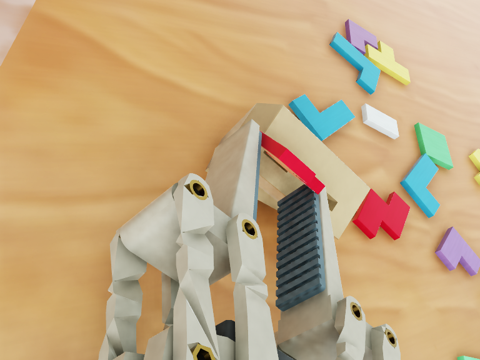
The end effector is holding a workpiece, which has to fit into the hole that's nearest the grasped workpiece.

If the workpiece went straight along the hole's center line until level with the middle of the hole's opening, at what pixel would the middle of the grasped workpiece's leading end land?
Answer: [278, 158]
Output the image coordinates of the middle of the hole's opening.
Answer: [278, 157]
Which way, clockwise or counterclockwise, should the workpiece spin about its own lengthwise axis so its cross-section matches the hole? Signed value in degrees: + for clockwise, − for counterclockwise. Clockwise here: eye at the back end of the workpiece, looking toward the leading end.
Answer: -1
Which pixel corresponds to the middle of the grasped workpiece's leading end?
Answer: [281, 158]
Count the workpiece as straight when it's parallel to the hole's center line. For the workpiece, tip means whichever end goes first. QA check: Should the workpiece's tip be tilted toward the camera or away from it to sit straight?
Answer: The tip should be tilted 10° toward the camera.
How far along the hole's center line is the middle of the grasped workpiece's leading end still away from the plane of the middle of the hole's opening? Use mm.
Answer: 2.3 mm
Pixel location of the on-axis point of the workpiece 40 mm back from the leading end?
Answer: [320, 187]
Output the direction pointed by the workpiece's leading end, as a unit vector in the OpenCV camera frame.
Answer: [-0.27, -0.30, 0.92]
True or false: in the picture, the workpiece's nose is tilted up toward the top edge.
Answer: True
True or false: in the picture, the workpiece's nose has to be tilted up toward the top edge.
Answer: False
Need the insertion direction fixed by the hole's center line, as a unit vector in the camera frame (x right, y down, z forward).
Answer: [-0.47, -0.17, 0.87]
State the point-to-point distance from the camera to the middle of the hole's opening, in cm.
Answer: 21.6 cm
